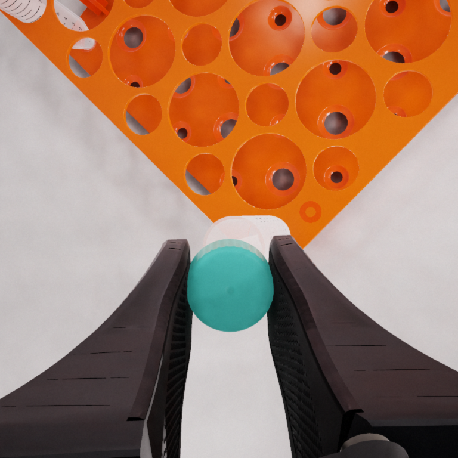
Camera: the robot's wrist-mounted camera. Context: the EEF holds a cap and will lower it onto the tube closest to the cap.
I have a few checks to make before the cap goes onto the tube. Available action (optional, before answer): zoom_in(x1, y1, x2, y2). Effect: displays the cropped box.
zoom_in(130, 160, 360, 390)
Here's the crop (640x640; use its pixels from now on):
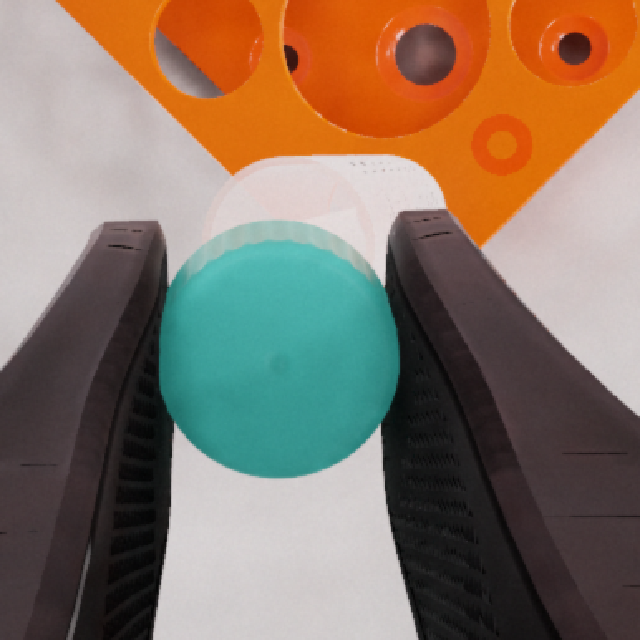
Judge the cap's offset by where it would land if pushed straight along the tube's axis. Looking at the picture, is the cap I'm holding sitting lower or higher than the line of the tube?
lower
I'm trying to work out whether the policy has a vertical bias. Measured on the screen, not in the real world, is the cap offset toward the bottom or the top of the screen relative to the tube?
Bottom
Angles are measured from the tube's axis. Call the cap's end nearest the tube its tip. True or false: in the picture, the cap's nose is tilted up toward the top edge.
True
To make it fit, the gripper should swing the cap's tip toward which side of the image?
Right
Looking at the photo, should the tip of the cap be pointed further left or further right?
It should be pointed further right.
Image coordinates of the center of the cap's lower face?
(276, 335)
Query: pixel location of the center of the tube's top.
(287, 245)
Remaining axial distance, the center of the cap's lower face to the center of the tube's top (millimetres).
Hard to tell when looking along the axis: about 0 to 13 mm. A side view would help.
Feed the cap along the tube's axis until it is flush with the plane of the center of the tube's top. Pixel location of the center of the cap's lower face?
(291, 325)
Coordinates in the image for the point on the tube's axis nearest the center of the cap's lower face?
(271, 250)
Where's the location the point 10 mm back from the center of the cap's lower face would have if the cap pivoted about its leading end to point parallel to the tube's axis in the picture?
(248, 353)
